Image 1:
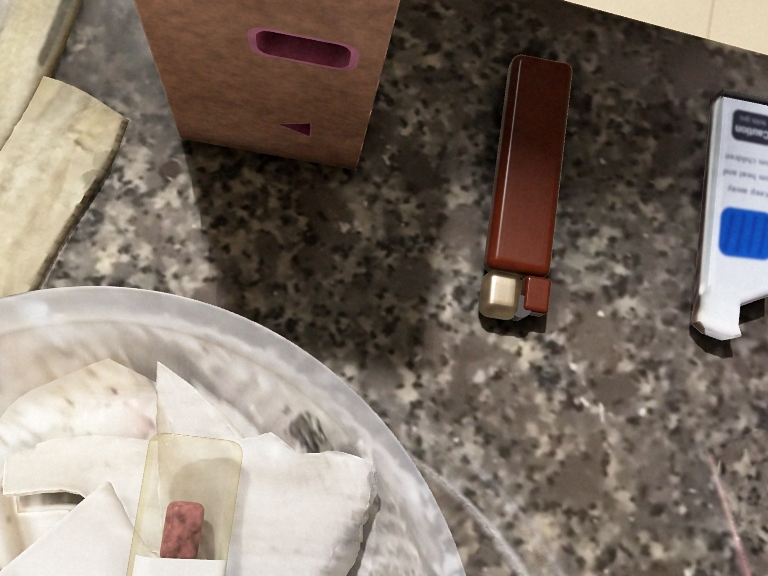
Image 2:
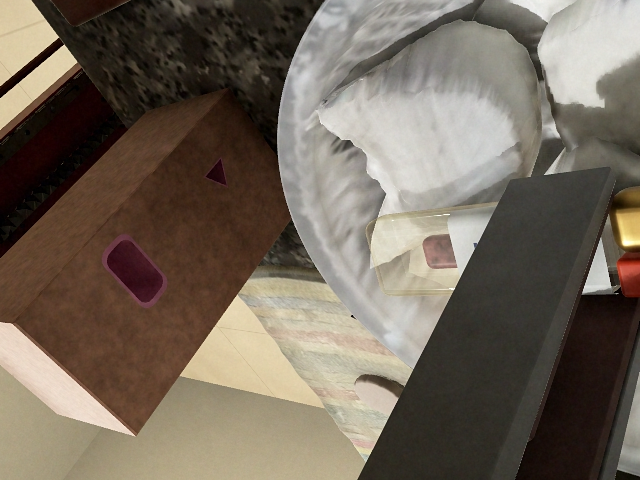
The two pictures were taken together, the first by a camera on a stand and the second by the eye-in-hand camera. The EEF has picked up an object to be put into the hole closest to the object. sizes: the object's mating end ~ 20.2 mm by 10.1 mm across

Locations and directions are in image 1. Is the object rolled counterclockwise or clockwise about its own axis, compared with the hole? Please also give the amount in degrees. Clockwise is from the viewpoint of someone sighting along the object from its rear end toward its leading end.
Clockwise, 26 degrees

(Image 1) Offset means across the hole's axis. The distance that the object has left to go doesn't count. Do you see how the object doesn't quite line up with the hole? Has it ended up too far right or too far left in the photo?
It's ended up too far left.

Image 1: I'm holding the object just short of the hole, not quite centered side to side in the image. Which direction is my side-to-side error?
Leftward.

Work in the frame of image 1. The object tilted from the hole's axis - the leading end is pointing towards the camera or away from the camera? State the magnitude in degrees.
Towards, 1 degree

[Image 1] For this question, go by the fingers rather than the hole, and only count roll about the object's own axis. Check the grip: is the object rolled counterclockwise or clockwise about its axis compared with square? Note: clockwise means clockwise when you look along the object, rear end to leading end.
Clockwise

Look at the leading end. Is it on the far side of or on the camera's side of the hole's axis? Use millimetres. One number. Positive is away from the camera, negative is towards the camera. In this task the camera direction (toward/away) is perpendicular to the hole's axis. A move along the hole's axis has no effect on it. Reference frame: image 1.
13.3

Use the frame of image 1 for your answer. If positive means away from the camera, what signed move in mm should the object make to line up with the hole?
-13.3 mm
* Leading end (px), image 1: (198, 436)
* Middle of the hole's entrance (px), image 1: (303, 49)
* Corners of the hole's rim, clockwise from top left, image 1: (255, 28), (352, 47), (348, 69), (256, 52)
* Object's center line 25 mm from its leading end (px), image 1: (179, 553)
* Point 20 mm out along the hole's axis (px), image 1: (288, 132)
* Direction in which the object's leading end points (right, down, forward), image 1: [0.12, -0.98, 0.18]
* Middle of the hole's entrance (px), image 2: (135, 271)
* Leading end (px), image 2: (379, 256)
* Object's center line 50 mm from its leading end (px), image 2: (572, 244)
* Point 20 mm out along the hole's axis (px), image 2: (172, 271)
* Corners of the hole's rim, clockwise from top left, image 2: (125, 235), (166, 281), (145, 307), (102, 261)
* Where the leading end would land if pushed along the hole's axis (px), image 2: (173, 260)
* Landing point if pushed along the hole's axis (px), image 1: (268, 67)
